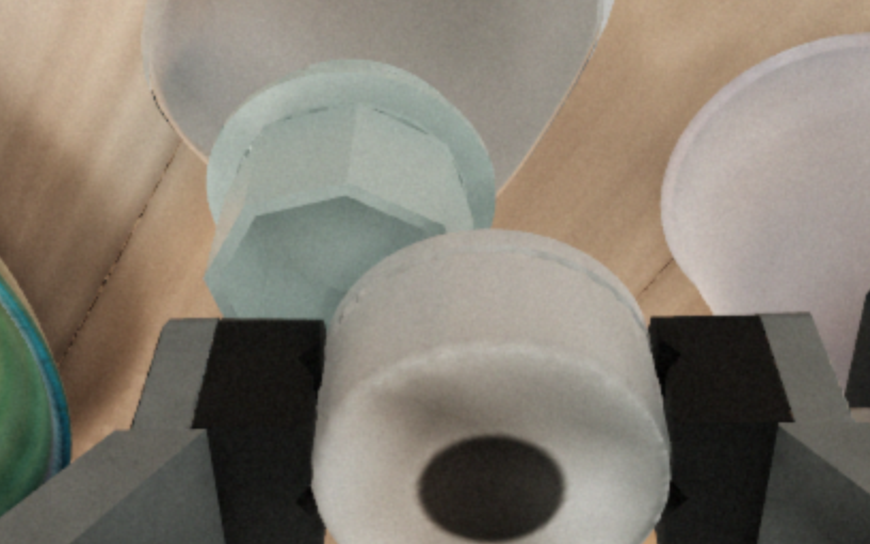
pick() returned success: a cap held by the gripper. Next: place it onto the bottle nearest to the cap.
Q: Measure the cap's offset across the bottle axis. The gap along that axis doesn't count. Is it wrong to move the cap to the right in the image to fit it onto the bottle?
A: Yes
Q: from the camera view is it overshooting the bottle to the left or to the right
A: to the right
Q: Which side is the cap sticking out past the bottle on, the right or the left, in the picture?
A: right
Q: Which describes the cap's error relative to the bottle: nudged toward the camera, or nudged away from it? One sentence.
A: It's nudged away from the camera.
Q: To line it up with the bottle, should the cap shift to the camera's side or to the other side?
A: the camera's side
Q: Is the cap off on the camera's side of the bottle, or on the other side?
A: the other side
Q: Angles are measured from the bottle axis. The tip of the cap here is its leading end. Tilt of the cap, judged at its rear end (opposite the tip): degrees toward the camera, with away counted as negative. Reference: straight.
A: 4.4°
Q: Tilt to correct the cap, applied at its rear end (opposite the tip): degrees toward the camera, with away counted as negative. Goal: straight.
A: -4.4°
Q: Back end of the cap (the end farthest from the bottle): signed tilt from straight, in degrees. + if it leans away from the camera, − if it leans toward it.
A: -4.4°
